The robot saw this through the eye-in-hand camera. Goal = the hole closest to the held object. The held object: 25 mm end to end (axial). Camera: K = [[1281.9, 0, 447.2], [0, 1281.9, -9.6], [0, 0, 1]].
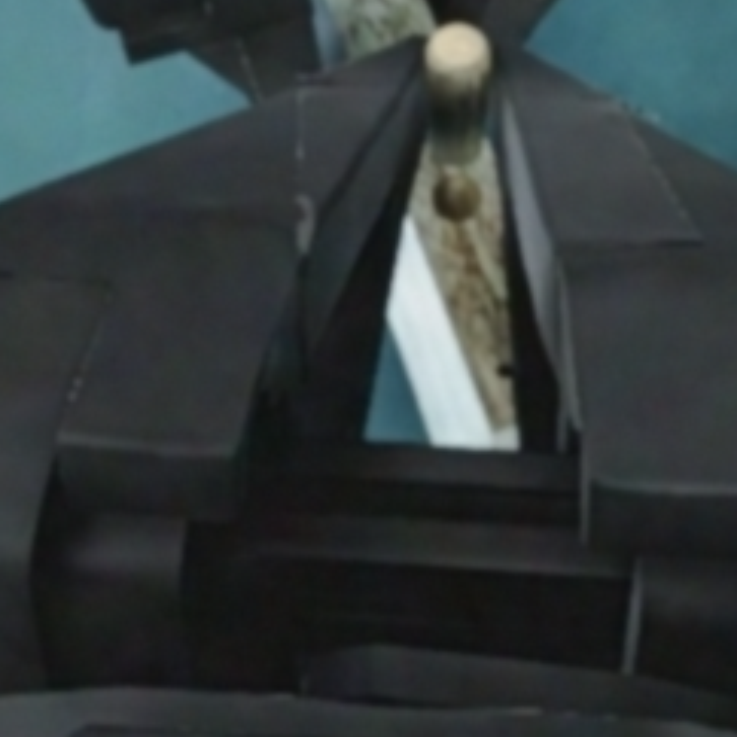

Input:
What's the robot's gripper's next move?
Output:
Shift the held object 0.7 mm right and 2.3 mm to the far side. Then guide it straight in.
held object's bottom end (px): (455, 150)
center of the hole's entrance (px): (457, 197)
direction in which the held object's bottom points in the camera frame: [-0.01, 0.63, 0.78]
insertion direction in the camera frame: [-0.03, 0.63, 0.78]
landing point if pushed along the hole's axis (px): (451, 210)
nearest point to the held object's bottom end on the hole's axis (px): (461, 136)
